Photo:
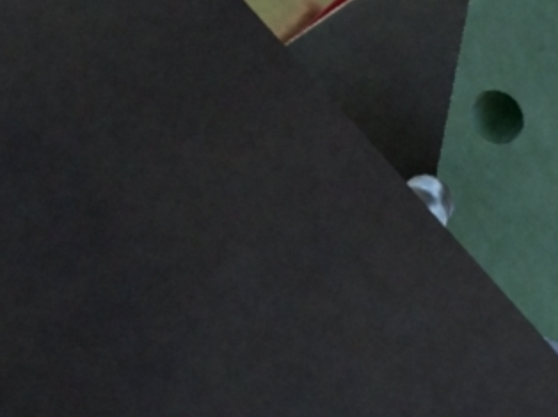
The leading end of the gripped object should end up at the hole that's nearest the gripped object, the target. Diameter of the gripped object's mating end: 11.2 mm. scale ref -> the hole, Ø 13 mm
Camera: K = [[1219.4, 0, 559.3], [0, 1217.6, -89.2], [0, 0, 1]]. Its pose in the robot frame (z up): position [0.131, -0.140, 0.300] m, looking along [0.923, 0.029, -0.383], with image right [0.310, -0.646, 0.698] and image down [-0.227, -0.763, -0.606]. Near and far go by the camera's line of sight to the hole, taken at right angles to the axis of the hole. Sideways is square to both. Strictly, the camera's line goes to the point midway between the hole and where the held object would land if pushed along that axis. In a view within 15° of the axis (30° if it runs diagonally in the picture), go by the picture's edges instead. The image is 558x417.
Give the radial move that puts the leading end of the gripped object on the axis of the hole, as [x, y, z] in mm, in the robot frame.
[0.0, 2.2, 7.0]
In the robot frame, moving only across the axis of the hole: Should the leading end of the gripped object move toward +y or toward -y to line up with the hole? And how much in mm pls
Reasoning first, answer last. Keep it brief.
Move to the right ≈ -1.3 mm, along [0.00, -0.99, 0.13]
Move further from the camera ≈ -7.2 mm, along [0.00, -0.13, -0.99]
y: -1.3 × -0.99 + -7.2 × -0.13 = 2.2 mm
Answer: 2.2 mm +y
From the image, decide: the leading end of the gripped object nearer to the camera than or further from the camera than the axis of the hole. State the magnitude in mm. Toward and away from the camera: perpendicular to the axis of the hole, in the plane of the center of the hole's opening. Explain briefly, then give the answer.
Leading end at (427, 200), hole at (496, 117)
Gap along the axis ≈ 29.4 mm
Pushed straight in, it lands at (481, 141)
Its miss has a component of 28.1 px further from the camera
Scale that way ≈ 3.9 px/mm
Offset = 28.1 / 3.9 = 7.2 mm
Answer: 7.2 mm further
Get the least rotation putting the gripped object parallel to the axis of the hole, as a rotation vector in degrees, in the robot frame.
[0, -15, -3]
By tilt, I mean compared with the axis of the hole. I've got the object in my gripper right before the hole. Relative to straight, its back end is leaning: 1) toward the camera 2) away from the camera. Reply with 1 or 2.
1
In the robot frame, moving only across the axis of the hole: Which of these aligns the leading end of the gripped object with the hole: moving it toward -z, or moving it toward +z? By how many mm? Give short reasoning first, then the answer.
Move to the right ≈ -1.3 mm, along [0.00, -0.99, 0.13]
Move further from the camera ≈ -7.2 mm, along [0.00, -0.13, -0.99]
z: -1.3 × 0.13 + -7.2 × -0.99 = 7.0 mm
Answer: 7.0 mm +z
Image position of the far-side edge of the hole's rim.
(479, 135)
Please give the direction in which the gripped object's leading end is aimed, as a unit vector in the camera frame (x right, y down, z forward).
[0.08, -0.10, 0.99]
